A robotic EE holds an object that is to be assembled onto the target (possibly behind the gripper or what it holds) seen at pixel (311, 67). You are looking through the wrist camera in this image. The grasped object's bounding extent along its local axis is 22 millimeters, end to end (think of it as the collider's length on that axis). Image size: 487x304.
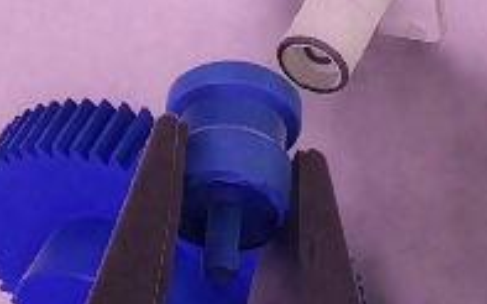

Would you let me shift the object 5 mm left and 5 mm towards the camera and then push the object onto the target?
Not yet. That move goes the wrong way. Tilt the object's rear end 19° left and 7° away from the camera, pivoting on its leading end. Shift the object 5 mm right and 5 mm towards the camera. Then push it straight on.
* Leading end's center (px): [234, 102]
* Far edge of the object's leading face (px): [215, 142]
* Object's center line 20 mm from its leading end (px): [220, 254]
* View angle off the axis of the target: 52°
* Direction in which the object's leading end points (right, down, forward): [0.07, -0.72, 0.69]
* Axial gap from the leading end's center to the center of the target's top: 5 mm
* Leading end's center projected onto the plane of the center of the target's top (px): [254, 68]
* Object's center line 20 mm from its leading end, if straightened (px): [153, 241]
